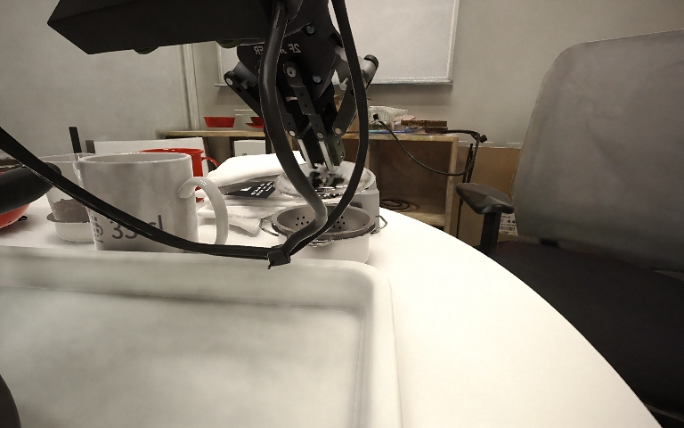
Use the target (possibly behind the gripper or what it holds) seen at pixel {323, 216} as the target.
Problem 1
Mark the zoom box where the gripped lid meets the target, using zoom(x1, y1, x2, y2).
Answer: zoom(210, 60, 390, 240)
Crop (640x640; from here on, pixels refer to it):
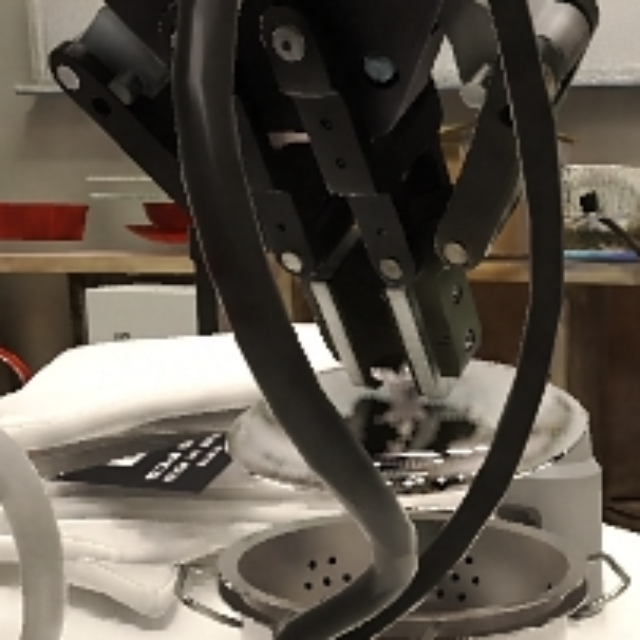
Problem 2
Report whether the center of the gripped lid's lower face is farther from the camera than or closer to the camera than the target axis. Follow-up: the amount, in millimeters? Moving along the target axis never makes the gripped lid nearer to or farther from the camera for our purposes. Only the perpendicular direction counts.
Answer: Can't tell exactly from this view: probably between 2.0 mm farther and 15.0 mm farther. I'd look again from closer, or from another side.
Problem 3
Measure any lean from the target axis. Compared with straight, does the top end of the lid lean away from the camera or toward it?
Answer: toward
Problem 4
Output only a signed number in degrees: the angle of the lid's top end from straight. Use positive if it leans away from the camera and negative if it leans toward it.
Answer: -10
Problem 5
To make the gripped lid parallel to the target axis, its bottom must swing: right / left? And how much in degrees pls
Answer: 4° left
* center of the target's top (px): (404, 557)
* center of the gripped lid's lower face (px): (407, 426)
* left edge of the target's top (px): (217, 556)
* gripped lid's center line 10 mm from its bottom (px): (405, 391)
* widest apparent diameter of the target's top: 372 px
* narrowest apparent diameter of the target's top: 107 px
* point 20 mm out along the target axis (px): (404, 485)
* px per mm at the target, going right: 3.7
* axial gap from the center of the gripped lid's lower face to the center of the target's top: 34.4 mm
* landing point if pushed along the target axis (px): (406, 548)
